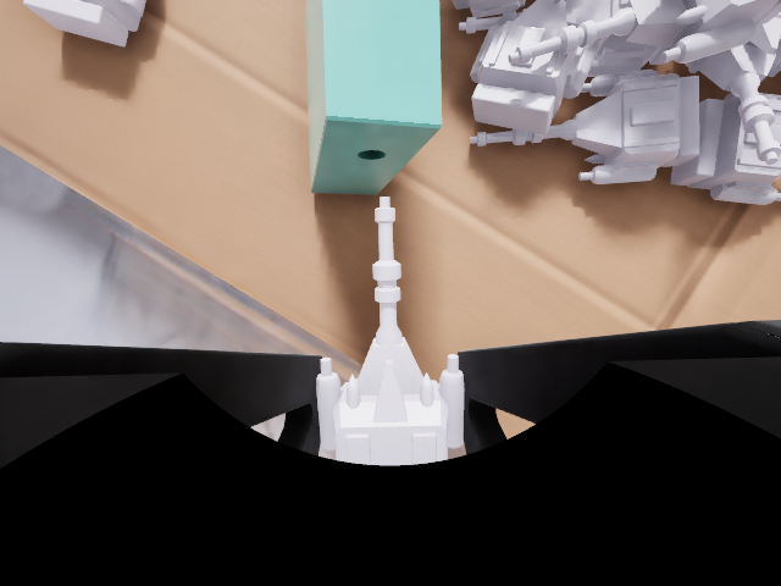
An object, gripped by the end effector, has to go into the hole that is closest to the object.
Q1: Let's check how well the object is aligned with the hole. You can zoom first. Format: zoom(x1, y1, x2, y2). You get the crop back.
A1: zoom(250, 80, 520, 350)
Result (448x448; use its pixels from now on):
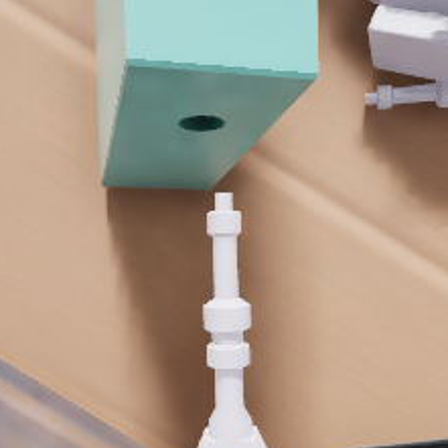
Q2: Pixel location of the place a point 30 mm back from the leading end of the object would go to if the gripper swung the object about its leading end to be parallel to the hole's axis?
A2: (229, 426)
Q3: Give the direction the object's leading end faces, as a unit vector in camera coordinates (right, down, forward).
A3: [-0.03, -0.98, -0.22]
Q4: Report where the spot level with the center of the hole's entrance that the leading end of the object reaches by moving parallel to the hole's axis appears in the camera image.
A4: (220, 99)
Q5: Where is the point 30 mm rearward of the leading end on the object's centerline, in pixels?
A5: (230, 416)
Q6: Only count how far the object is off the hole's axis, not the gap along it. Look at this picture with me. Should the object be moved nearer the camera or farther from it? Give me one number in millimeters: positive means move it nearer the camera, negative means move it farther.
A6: -9.1 mm
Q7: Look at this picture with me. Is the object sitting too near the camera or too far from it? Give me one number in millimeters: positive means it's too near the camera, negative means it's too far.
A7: +9.1 mm
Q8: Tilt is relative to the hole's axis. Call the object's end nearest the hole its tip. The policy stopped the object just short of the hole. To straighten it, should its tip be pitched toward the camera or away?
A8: Its tip should be pitched away from the camera.
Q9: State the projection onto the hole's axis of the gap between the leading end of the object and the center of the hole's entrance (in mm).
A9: 11.8 mm
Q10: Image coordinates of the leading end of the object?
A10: (223, 192)
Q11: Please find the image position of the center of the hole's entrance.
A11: (201, 123)
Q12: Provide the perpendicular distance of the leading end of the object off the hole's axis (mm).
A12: 9.5 mm
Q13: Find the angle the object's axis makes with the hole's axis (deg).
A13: 11 degrees
